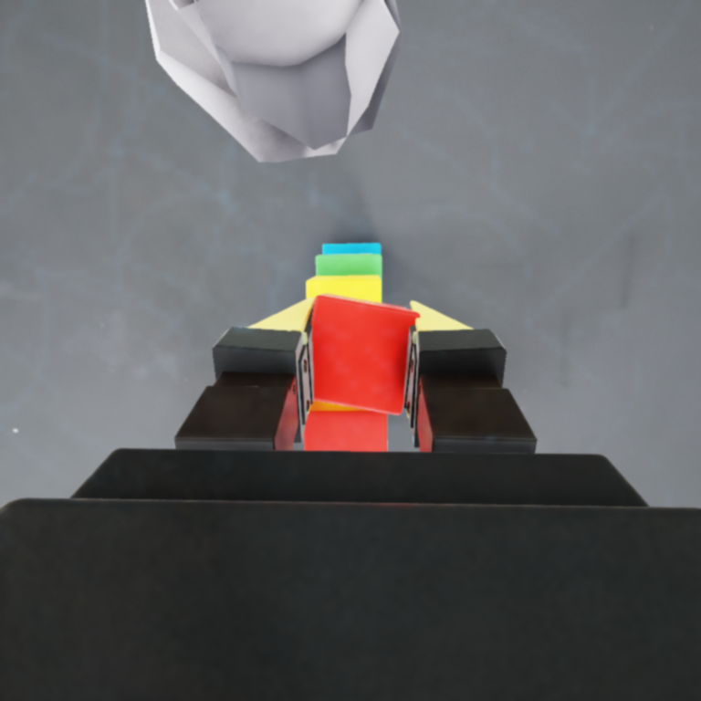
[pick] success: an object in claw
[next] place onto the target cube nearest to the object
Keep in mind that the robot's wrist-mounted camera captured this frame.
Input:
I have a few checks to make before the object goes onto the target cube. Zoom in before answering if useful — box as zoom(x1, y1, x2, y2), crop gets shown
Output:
zoom(250, 250, 450, 450)
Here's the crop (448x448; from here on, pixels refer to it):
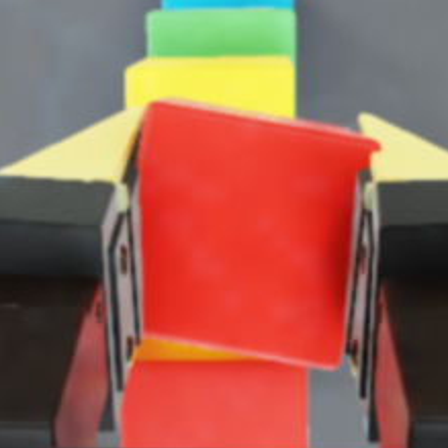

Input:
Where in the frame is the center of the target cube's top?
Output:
(210, 151)

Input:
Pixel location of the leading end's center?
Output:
(244, 209)

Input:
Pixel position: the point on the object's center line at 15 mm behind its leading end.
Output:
(244, 222)

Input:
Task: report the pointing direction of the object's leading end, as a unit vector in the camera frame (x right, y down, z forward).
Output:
[0.02, -0.14, 0.99]

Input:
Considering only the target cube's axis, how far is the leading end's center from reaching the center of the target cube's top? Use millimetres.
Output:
Can't tell exactly when looking along the axis: roughly 15 to 35 mm. A side view would help.

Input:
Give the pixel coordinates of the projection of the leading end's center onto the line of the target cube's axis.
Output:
(201, 178)

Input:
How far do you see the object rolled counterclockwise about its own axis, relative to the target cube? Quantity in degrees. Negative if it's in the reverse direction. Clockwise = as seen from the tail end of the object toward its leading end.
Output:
-10.8

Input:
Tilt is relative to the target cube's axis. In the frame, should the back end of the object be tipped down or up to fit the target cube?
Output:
down

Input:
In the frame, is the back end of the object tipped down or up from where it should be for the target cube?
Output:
up

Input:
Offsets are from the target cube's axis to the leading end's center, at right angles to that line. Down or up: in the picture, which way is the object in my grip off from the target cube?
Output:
down

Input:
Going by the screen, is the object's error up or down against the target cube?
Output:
The error is down on the screen.

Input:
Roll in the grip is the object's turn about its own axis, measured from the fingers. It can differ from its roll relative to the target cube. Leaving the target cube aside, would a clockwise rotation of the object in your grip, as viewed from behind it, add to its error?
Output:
Yes

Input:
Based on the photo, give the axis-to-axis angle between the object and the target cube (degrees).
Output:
4.4
